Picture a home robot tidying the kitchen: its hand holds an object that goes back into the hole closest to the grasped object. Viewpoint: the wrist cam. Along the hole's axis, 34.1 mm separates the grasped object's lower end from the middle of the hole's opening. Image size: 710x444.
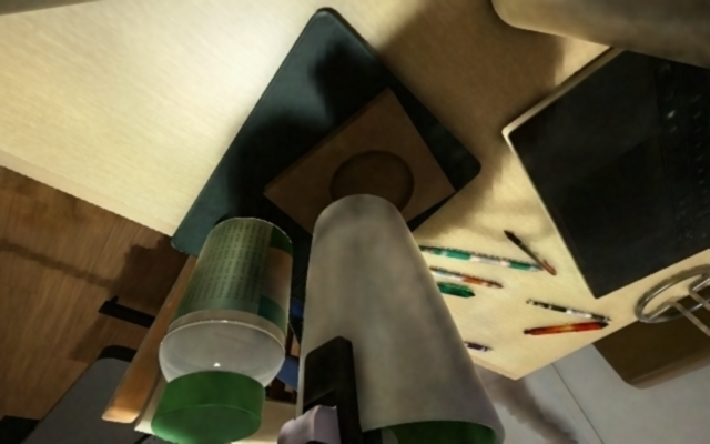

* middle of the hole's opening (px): (372, 190)
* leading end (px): (358, 230)
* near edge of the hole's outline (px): (363, 151)
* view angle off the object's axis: 39°
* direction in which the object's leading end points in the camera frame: [-0.10, -0.60, 0.80]
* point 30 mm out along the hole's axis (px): (378, 210)
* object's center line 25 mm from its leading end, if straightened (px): (362, 251)
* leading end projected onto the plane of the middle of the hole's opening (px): (354, 206)
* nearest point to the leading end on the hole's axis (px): (378, 213)

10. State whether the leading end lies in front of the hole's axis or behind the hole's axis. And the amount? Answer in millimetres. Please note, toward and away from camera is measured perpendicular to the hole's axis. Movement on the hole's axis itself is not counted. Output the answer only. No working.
behind, 12 mm

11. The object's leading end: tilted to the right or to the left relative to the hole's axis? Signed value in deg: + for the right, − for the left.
0

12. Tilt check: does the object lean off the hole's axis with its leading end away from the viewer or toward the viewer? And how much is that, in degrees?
away, 1°

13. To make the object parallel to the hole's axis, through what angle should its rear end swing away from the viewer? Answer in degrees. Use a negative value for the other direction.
1

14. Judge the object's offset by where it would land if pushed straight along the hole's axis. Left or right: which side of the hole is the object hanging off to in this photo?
left

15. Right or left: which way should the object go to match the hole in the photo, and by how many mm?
Right, 19 mm
